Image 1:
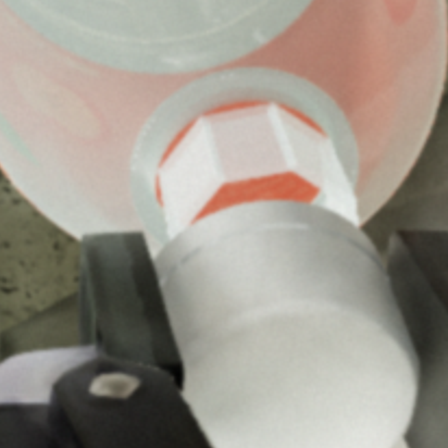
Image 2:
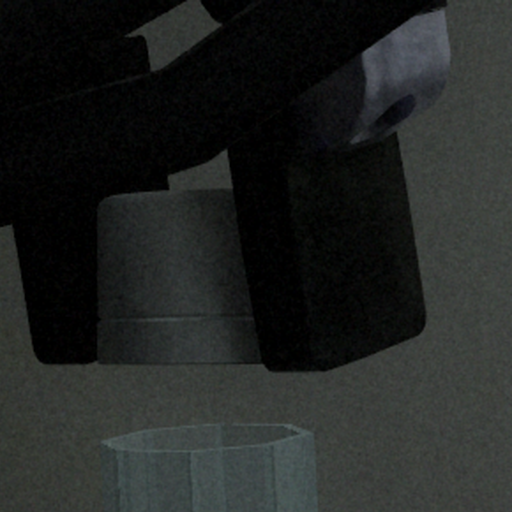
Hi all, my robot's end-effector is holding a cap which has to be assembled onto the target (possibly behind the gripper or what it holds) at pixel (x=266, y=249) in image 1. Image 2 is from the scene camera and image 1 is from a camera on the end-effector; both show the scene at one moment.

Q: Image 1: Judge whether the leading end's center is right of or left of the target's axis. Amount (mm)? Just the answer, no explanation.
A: Left, 2 mm
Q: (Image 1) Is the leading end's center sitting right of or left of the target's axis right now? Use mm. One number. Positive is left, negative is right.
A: 2
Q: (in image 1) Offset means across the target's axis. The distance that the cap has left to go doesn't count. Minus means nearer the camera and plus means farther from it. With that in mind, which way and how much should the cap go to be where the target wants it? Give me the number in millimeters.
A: -2 mm
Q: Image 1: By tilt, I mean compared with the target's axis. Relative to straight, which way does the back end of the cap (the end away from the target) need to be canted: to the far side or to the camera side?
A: Camera side
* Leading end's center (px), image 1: (260, 301)
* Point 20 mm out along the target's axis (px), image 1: (292, 337)
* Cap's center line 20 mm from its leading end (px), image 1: (291, 411)
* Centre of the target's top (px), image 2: (206, 436)
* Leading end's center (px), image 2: (227, 363)
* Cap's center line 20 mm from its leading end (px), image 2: (225, 196)
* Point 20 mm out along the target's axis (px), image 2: (197, 270)
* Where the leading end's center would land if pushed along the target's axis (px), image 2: (231, 434)
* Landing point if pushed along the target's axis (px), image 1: (250, 264)
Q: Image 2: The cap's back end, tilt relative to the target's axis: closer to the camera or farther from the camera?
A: Farther
